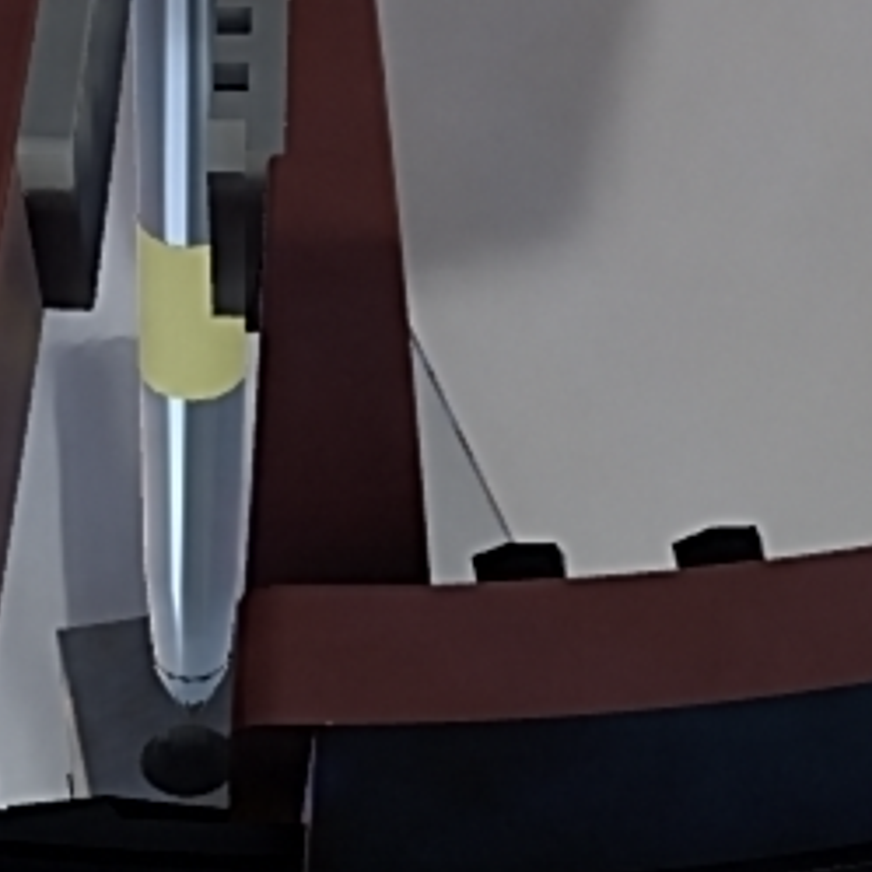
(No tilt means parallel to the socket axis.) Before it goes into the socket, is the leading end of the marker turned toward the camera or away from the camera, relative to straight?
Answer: toward
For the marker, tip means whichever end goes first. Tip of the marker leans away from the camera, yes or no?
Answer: No
